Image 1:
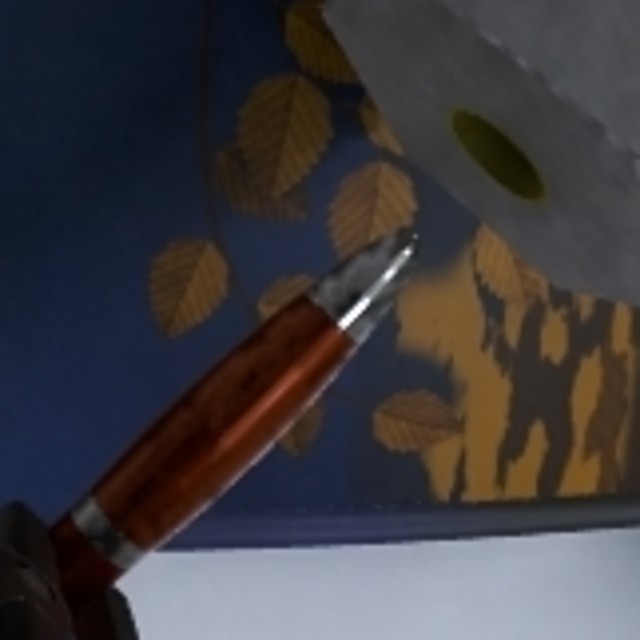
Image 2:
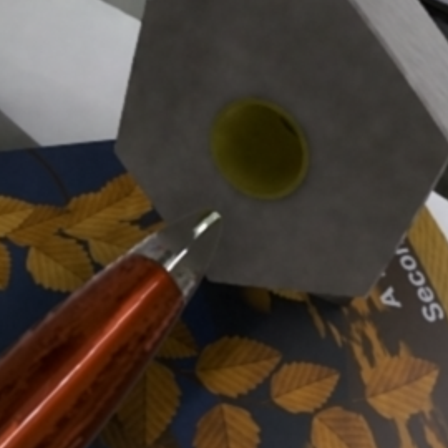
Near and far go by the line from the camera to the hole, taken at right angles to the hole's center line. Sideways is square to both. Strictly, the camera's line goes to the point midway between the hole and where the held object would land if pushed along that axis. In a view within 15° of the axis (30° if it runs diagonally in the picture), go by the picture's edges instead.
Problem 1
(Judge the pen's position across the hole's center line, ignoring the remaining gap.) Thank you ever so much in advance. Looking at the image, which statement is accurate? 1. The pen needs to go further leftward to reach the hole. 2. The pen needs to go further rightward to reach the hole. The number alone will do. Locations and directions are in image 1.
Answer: 2
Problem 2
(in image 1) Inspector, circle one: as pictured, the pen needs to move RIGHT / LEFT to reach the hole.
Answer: Right
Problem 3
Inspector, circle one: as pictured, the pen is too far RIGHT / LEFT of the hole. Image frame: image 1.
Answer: Left
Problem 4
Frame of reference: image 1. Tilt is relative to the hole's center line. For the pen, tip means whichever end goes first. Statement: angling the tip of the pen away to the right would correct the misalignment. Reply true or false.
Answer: false
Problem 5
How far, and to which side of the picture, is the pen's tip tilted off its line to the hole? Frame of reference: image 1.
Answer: 2° to the right
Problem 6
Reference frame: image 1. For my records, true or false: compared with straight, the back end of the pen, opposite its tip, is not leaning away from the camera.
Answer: False
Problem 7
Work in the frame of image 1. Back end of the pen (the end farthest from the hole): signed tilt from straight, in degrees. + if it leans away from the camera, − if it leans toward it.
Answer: 8°
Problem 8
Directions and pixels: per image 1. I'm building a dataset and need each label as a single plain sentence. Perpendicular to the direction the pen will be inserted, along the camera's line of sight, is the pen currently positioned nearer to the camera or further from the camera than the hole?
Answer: It is positioned further from the camera.
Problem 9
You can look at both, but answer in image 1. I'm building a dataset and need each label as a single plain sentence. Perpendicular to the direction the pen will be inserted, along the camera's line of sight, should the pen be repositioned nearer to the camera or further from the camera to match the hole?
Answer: It should be repositioned nearer to the camera.
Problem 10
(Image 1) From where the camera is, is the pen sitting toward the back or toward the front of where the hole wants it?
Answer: back
